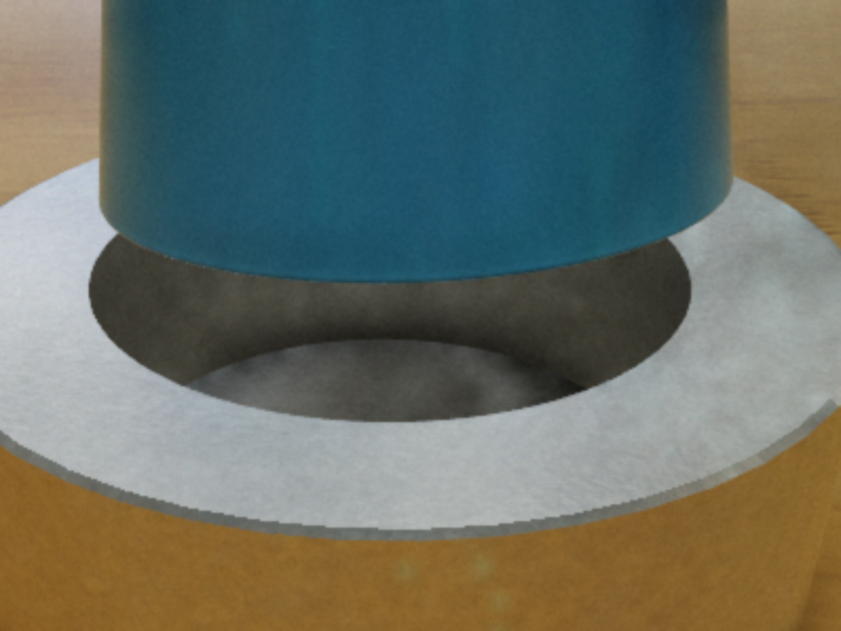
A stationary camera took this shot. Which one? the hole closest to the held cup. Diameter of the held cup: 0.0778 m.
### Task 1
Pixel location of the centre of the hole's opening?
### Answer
[385, 268]
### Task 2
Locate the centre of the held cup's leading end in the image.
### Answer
[409, 177]
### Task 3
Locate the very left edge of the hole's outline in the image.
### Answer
[93, 266]
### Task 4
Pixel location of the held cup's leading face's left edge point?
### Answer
[104, 189]
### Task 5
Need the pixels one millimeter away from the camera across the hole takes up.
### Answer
3.2
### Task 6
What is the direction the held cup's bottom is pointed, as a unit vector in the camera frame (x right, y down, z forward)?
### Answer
[0.06, 0.84, 0.53]
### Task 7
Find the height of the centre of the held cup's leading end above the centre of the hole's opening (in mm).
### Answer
14
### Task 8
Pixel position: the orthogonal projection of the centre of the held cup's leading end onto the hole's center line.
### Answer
[387, 163]
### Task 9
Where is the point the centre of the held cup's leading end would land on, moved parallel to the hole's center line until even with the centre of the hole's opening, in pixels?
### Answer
[406, 284]
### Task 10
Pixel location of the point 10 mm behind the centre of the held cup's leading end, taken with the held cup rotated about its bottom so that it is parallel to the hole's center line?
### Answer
[411, 97]
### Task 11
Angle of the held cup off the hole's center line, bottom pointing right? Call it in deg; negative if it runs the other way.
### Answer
2.2
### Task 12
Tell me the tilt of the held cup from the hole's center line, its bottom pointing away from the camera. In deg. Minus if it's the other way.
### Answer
-5.9
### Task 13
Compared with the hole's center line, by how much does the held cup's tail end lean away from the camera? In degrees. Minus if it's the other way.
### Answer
5.9
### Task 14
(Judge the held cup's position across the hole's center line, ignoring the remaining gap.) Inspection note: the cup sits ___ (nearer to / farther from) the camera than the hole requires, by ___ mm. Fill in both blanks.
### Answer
Nearer to, 5 mm
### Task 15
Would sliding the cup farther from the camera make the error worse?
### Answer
No
